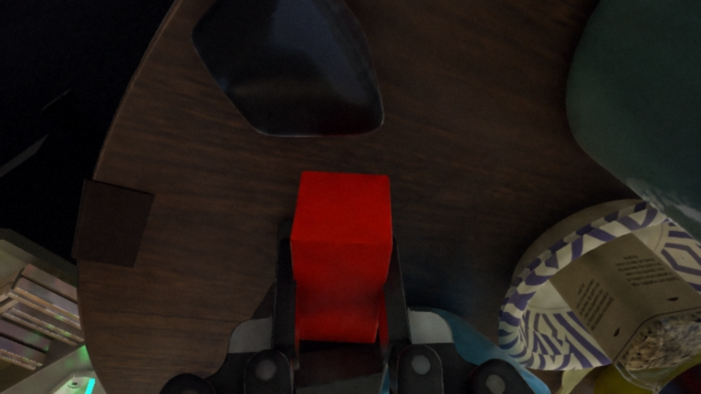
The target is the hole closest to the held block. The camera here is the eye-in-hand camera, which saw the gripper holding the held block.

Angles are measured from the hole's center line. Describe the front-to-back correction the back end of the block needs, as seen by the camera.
Leaning away from the camera

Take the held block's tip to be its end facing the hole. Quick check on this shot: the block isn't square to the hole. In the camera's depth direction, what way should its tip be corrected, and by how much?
Toward the camera, 6°

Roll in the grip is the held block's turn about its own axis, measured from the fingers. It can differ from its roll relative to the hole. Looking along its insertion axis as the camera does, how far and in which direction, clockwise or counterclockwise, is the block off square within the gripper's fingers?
It's 5° clockwise off square in the fingers.

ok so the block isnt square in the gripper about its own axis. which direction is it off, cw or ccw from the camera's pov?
cw

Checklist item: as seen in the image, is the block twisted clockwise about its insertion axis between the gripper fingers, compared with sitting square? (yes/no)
Yes

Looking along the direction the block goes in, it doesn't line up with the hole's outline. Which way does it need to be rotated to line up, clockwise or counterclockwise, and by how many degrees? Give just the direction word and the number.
counterclockwise 12

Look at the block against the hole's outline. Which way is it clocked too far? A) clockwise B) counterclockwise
A

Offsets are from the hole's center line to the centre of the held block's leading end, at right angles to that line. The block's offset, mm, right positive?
4.5 mm
